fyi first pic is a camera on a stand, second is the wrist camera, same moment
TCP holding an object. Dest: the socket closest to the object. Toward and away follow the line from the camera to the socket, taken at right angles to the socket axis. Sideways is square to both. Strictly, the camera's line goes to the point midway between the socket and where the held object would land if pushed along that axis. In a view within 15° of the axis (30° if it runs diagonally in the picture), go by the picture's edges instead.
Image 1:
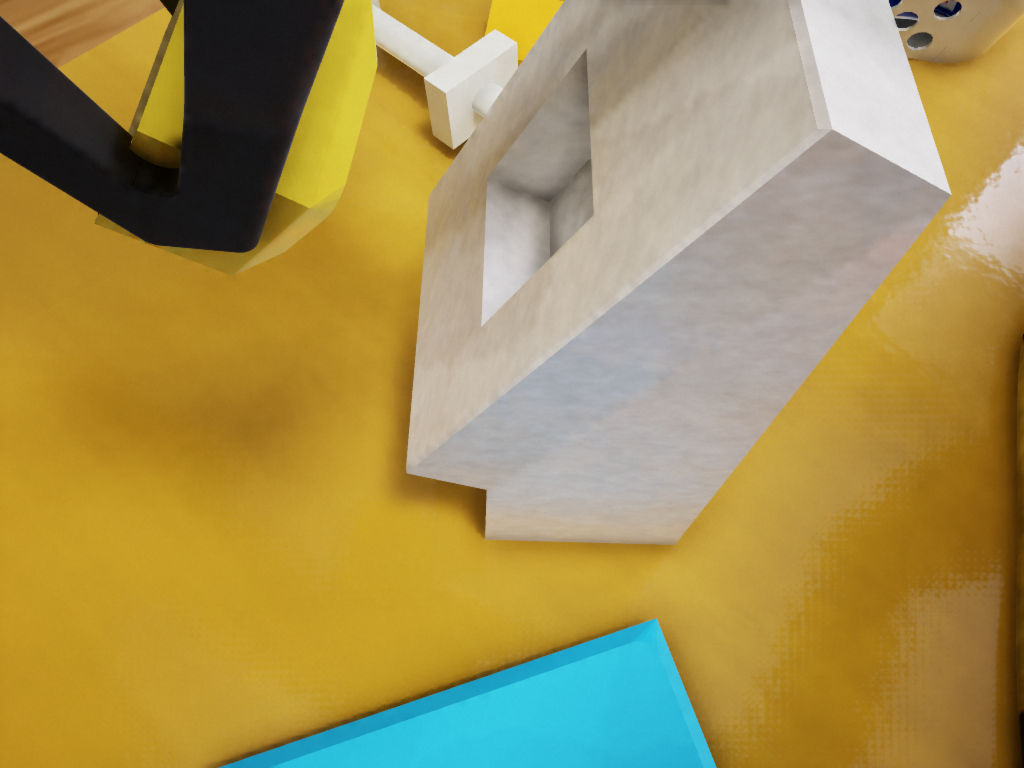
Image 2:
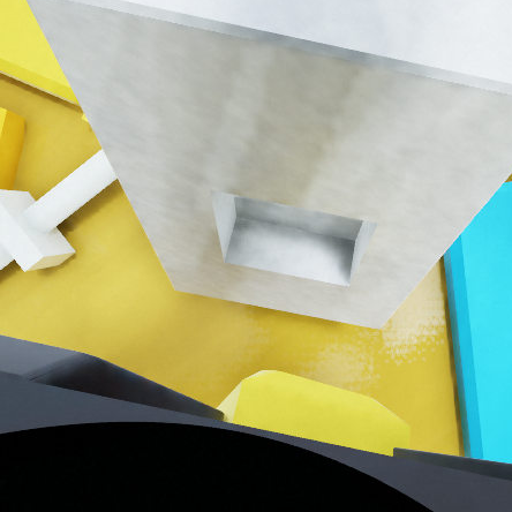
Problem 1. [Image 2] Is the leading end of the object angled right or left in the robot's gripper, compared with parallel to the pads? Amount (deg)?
0°
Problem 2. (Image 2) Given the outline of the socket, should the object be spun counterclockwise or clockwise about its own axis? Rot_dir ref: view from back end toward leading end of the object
counterclockwise
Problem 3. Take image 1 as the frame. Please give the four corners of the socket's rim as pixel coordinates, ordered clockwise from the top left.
(586, 48), (593, 214), (481, 326), (487, 177)
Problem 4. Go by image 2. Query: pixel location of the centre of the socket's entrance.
(289, 245)
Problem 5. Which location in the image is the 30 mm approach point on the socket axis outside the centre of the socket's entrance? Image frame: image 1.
(364, 125)
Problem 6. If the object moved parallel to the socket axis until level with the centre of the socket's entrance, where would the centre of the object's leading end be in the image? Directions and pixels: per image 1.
(532, 236)
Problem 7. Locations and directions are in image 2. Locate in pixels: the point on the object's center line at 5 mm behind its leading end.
(299, 421)
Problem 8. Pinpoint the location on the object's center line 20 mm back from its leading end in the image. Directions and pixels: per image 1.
(185, 90)
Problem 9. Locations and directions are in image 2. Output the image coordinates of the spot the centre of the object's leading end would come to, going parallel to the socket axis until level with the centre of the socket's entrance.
(329, 252)
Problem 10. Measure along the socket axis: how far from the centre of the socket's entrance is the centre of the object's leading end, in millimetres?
34.9 mm
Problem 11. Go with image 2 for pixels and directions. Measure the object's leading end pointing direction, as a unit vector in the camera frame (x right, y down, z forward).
[0.16, -0.87, 0.47]
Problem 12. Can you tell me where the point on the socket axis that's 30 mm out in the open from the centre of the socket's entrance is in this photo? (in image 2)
(264, 367)
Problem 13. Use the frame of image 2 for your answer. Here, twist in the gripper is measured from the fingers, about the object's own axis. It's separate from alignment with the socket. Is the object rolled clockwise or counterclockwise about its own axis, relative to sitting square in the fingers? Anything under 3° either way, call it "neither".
clockwise
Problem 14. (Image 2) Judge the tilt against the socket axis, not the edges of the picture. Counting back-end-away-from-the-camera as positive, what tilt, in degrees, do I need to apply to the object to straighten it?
7 degrees
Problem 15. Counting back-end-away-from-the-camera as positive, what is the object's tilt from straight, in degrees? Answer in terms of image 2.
-7 degrees
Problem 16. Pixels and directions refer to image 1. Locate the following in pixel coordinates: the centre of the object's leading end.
(326, 159)
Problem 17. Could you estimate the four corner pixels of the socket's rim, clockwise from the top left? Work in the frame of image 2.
(209, 189), (377, 223), (348, 286), (224, 262)
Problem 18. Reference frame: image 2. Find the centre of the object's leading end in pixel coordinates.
(304, 398)
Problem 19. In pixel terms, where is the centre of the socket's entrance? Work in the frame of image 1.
(531, 193)
